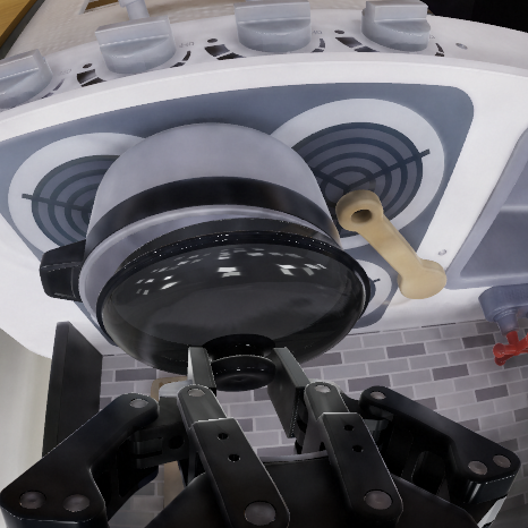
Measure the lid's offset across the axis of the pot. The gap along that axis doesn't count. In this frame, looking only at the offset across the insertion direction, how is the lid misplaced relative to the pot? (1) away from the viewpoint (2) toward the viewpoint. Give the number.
2
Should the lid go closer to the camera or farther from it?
Farther
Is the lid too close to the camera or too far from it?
Too close
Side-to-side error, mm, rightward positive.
8.6 mm
